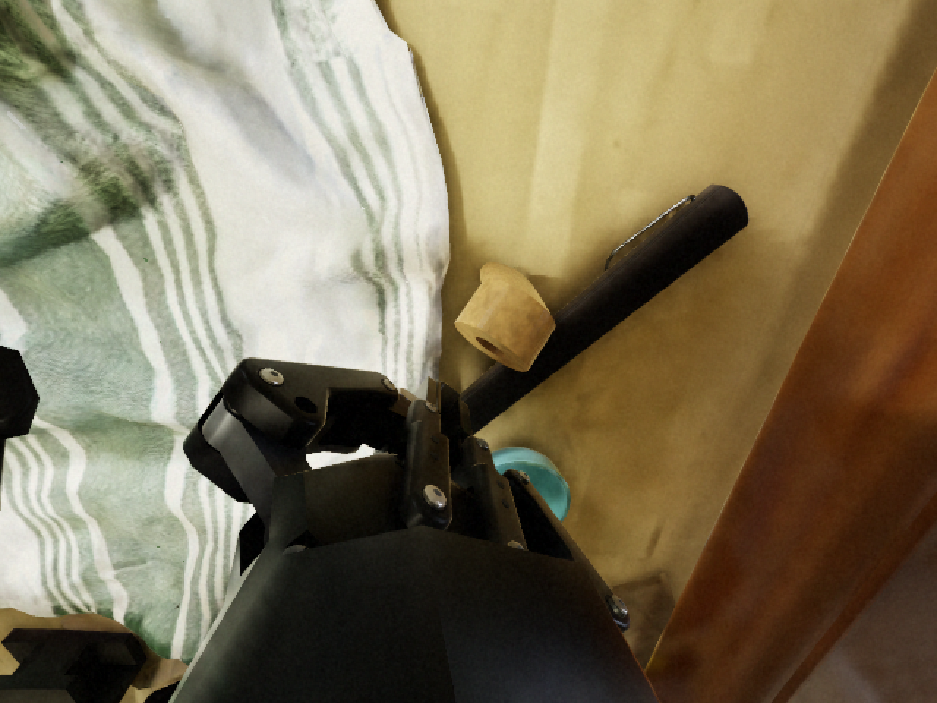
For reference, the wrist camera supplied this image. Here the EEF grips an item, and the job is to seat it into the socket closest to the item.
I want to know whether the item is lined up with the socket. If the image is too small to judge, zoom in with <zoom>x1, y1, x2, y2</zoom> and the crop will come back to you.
<zoom>400, 280, 550, 430</zoom>
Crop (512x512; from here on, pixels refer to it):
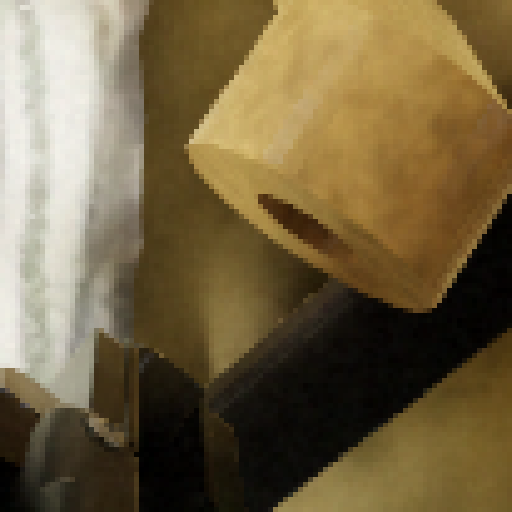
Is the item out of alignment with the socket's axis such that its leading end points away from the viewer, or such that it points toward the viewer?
away
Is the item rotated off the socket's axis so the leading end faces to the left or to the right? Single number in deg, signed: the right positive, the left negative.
0
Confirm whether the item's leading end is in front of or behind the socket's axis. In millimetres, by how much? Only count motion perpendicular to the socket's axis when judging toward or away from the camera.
Hard to tell from this view: somewhere between 8 mm in front and 7 mm behind. I'd look again from closer, or from another side.
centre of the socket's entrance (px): (308, 229)
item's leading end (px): (169, 364)
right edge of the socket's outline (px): (359, 263)
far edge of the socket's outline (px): (300, 239)
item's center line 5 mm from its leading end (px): (149, 393)
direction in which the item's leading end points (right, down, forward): [0.54, -0.80, 0.27]
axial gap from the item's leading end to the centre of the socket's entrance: 28 mm
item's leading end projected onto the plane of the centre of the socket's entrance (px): (277, 203)
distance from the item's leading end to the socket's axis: 7 mm
